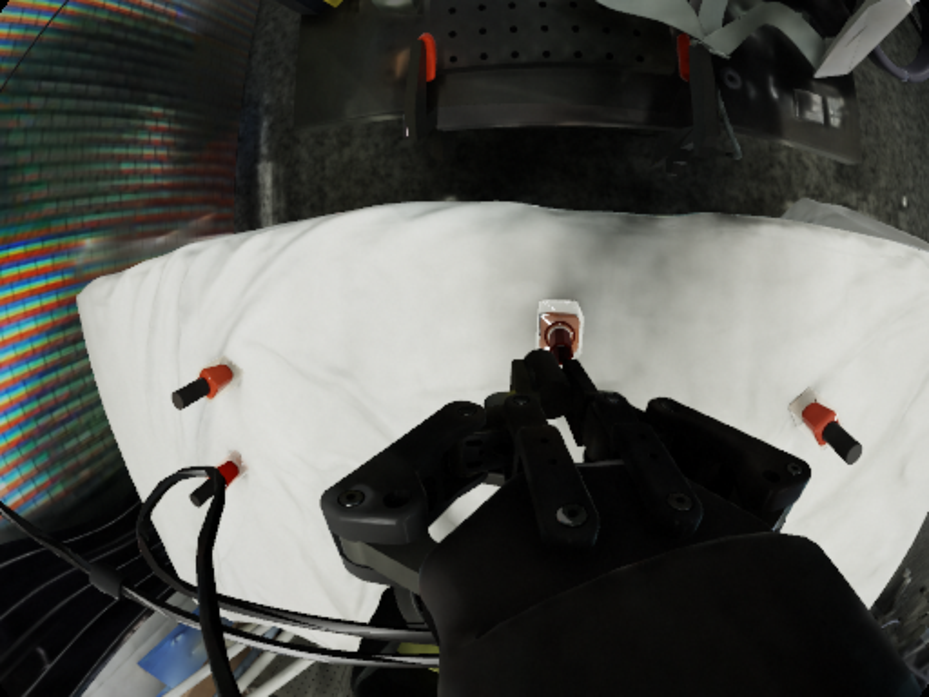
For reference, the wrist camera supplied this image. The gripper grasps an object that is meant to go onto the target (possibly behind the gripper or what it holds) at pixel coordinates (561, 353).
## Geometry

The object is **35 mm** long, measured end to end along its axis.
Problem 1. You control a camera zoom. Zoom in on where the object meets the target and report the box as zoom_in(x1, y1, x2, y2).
zoom_in(440, 260, 630, 450)
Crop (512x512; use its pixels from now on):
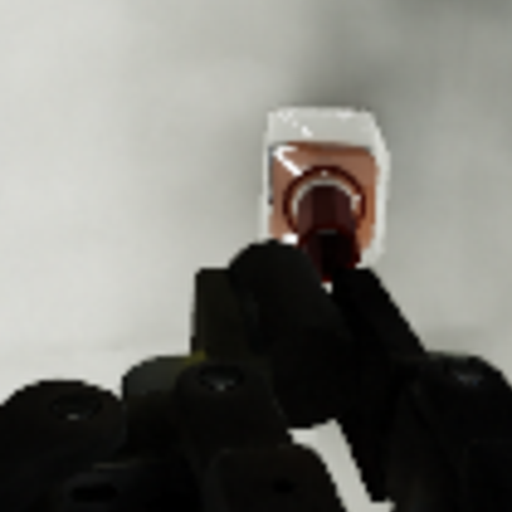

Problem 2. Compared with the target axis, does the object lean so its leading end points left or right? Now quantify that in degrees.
left, 11.0 deg

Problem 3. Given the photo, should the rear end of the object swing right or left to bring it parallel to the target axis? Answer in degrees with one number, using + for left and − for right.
11.0

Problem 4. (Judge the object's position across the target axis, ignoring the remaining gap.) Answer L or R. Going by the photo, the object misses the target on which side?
L

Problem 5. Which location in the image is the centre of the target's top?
[328, 253]

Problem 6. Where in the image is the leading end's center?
[269, 284]

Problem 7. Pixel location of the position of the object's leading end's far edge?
[269, 328]

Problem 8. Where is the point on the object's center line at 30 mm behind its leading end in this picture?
[302, 365]

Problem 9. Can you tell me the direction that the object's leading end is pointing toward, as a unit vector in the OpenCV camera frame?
[0.01, -0.36, 0.93]

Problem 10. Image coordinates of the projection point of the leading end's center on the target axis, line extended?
[331, 288]

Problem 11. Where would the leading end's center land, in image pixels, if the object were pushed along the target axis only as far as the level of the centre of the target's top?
[271, 249]
